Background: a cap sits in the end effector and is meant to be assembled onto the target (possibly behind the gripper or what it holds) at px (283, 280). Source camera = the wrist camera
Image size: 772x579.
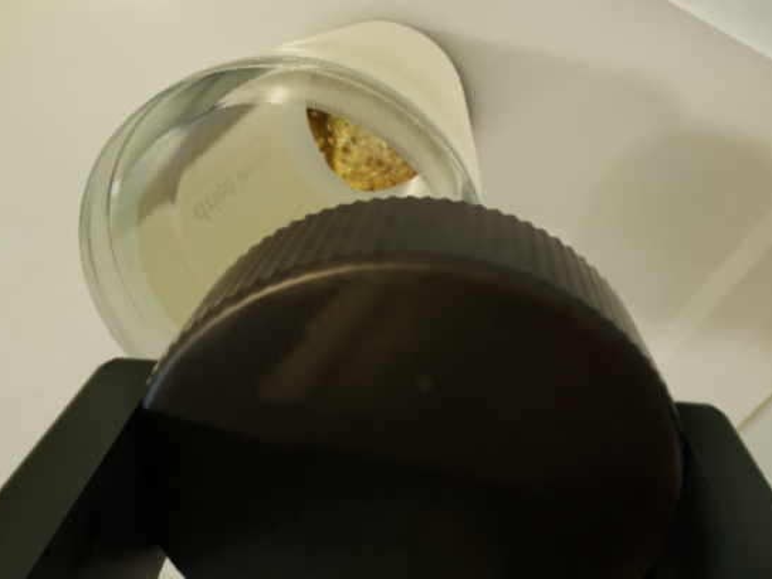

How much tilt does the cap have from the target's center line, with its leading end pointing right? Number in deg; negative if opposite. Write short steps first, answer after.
Leading end at [415, 409]
10 mm back along its center line: [410, 479]
If it were straight, that would be at [409, 478]
The difference has a component of 0.7 px right
At about 10.27 px/mm, that's 0.7 / 10.27 = 0.1 mm
Its back end leans asin(0.1 / 10) = 1° that way, so its leading end points left
So: -1
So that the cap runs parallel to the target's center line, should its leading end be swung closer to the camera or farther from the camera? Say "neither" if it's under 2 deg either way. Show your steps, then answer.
If it were straight, the cap would be seen about 39° from end-on
It's seen about 40° from end-on
Its back end leans 40 - 39 = 1° farther from the camera, so its leading end points closer to the camera
So: neither
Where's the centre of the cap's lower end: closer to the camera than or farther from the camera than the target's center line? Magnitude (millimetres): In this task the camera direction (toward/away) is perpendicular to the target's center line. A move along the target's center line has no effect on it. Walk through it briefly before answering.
Leading end at [415, 409], target at [283, 280]
Gap along the axis ≈ 4.5 mm
Pushed straight on, it lands at [417, 384]
Its miss has a component of 67.9 px farther from the camera
Scale that way ≈ 7.41 px/mm
Offset = 67.9 / 7.41 = 9.2 mm
So: 9.2 mm farther
